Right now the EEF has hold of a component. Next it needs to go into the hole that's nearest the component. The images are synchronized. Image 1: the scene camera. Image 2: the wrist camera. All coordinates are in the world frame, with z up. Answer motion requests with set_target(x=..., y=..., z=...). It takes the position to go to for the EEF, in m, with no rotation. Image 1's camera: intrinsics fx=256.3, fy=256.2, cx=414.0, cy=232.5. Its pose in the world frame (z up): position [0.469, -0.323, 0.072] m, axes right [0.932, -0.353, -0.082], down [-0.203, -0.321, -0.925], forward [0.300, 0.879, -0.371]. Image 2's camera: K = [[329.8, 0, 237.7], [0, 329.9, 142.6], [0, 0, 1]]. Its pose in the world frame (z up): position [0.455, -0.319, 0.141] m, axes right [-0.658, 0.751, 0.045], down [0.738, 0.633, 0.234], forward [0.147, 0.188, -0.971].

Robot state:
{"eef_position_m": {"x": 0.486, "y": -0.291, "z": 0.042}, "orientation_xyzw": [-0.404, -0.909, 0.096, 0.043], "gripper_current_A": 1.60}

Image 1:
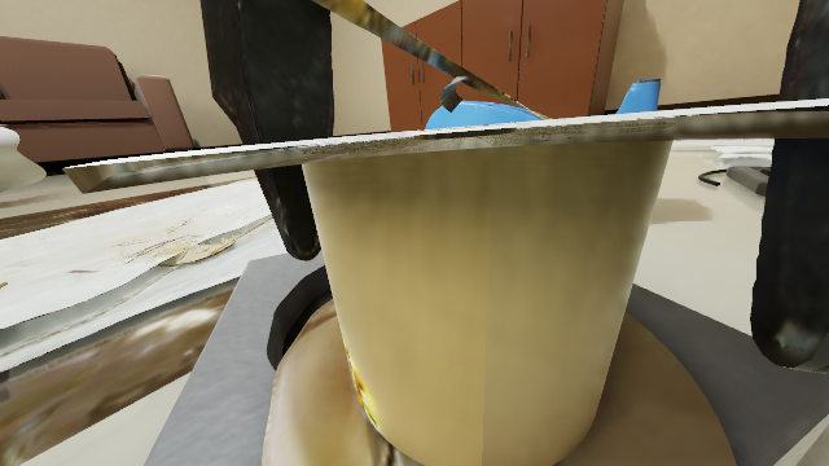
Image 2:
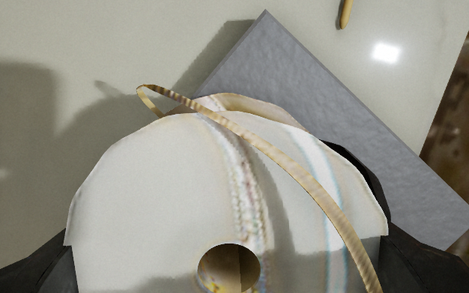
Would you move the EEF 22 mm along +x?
set_target(x=0.508, y=-0.291, z=0.042)

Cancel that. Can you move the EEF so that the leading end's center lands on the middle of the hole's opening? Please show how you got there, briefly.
Now at {"x": 0.486, "y": -0.291, "z": 0.042}
Move by {"x": -0.003, "y": 0.029, "z": -0.003}
x: 0.486 - 0.003 = 0.483
y: -0.291 + 0.029 = -0.262
z: 0.042 - 0.003 = 0.039
Answer: set_target(x=0.483, y=-0.262, z=0.039)
